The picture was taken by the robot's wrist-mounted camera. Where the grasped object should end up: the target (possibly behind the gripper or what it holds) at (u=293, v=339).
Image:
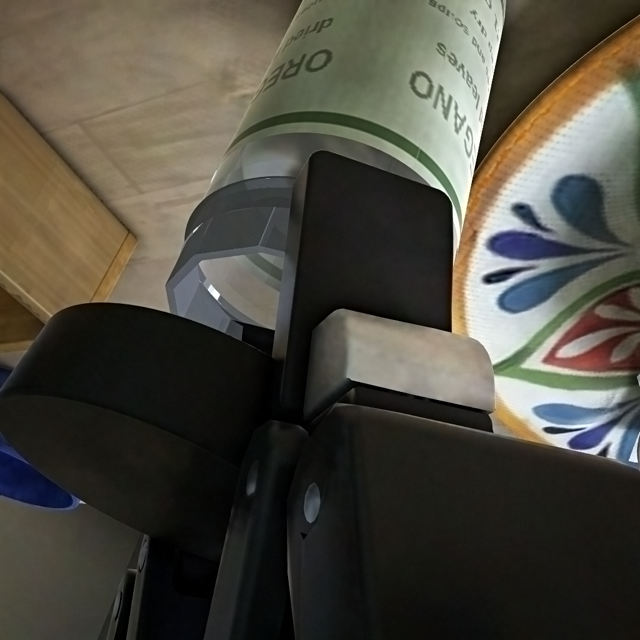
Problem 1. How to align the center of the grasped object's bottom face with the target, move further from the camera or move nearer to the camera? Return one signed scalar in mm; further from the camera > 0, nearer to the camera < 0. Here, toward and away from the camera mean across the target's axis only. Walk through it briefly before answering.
Leading end at (204, 412), target at (293, 339)
Gap along the axis ≈ 18.9 mm
Pushed straight on, it lands at (244, 310)
Its miss has a component of 9.8 px nearer to the camera
Scale that way ≈ 3.27 px/mm
Offset = 9.8 / 3.27 = 3.0 mm
So: 3.0

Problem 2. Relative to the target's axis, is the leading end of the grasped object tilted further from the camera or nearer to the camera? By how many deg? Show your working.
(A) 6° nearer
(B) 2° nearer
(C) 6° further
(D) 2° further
If it were straight, the grasped object would be seen about 66° from end-on
It's seen about 68° from end-on
Its back end leans 68 - 66 = 2° further from the camera, so its leading end points nearer to the camera
So: B
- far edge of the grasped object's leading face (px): (190, 466)
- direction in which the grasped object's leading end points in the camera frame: [0.34, -0.77, 0.54]
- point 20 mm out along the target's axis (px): (256, 447)
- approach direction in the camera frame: [0.25, -0.79, 0.56]
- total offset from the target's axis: 9.5 mm
